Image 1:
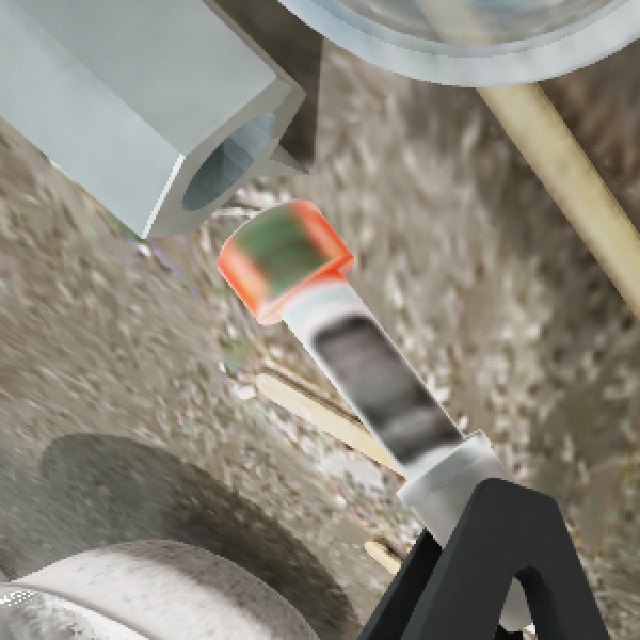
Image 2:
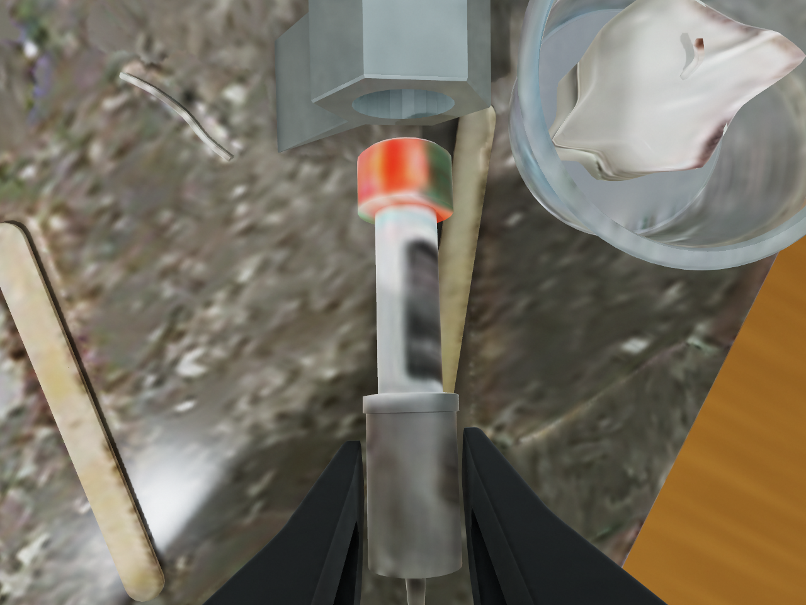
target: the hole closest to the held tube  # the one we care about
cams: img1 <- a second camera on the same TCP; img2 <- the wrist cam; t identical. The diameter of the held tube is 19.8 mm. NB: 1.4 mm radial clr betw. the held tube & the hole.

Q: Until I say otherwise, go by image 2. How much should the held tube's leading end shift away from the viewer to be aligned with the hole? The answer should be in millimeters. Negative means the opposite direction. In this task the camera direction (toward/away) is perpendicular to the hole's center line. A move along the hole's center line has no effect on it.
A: 6

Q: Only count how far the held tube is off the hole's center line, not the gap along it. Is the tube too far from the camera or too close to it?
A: Too close to the camera, by 6 mm.

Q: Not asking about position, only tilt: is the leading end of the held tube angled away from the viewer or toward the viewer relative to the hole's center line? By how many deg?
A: Away, 14 degrees

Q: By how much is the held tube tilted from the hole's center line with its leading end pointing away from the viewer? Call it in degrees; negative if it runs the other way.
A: 14

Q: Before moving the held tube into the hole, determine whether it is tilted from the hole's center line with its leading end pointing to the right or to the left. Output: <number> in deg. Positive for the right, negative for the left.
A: -1

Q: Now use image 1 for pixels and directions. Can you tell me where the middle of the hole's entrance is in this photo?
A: x=229, y=163

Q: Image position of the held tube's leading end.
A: x=262, y=231

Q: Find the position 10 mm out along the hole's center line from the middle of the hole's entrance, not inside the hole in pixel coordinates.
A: x=274, y=205

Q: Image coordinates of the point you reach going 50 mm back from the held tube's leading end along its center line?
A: x=438, y=460

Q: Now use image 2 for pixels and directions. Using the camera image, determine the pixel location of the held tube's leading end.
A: x=404, y=155

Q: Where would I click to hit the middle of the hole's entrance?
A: x=403, y=105

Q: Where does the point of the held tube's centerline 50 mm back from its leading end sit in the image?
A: x=410, y=394

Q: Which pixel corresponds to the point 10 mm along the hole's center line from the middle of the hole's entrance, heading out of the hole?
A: x=403, y=151

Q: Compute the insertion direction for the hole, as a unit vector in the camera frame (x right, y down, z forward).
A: [-0.02, -1.00, -0.06]

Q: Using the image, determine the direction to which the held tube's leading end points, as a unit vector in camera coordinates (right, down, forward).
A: [-0.03, -0.98, 0.18]

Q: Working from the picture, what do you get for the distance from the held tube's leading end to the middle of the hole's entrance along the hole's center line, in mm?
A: 12 mm

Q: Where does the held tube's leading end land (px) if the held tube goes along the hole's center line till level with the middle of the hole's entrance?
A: x=403, y=96

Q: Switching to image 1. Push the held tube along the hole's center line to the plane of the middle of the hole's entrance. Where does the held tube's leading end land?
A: x=205, y=179

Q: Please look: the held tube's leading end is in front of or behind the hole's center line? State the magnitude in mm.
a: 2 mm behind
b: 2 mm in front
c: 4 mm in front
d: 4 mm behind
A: c

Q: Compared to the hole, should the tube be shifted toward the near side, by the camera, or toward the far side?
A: Toward the far side, 4 mm.
